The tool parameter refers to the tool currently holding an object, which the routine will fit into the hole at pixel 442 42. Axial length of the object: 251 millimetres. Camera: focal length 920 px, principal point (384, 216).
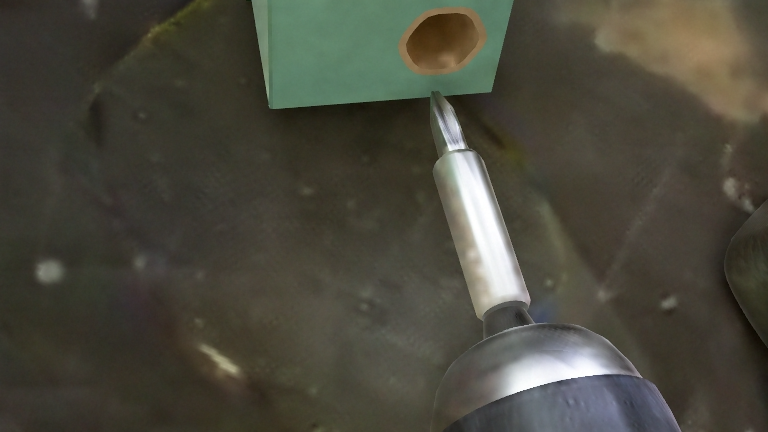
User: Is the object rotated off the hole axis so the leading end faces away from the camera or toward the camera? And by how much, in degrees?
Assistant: 3° toward
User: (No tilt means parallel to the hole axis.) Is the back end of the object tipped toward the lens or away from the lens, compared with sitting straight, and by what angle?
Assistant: Away from the lens, 3°
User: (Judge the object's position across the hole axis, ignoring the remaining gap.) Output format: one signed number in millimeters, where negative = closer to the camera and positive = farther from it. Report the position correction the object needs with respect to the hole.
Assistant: -9.6
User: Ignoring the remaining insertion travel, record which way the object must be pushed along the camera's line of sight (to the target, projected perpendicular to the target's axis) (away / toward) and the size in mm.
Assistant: Toward, 9.6 mm
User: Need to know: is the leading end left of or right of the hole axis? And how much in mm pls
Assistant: 4.6 mm left
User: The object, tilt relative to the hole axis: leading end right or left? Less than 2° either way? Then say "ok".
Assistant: ok
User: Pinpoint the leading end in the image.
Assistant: (433, 91)
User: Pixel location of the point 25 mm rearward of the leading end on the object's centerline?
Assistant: (467, 193)
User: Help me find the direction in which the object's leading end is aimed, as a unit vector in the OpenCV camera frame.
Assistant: [-0.21, -0.81, 0.55]
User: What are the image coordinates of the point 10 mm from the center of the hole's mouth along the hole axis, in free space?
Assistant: (455, 79)
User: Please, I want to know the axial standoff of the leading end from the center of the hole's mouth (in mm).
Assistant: 2.3
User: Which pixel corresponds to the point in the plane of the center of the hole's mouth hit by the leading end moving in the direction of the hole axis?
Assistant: (431, 83)
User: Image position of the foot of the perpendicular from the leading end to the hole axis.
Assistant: (445, 50)
